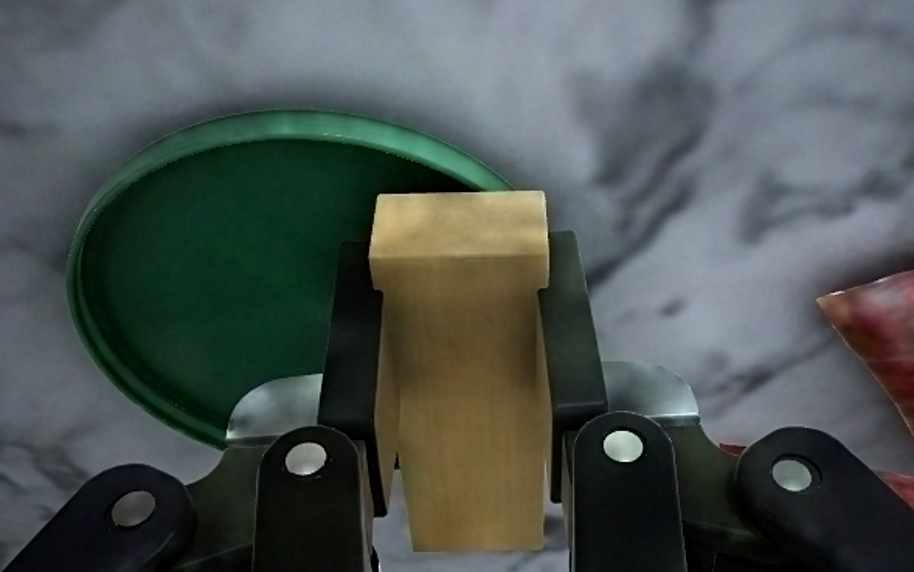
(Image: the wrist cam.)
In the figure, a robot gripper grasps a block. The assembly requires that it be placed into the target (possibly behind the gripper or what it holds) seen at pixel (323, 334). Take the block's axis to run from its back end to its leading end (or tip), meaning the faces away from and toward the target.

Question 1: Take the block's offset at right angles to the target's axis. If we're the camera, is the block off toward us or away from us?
away from us
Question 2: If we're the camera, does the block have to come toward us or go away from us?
toward us
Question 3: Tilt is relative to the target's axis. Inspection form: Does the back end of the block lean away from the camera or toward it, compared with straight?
The back end leans 2° toward the camera.
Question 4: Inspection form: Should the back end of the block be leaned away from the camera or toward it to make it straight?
The back end should be leaned 2° away from the camera.
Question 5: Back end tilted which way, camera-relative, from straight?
Toward the camera.
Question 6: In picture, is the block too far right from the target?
Yes
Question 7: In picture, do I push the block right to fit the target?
No
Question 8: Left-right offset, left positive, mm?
-26.0 mm
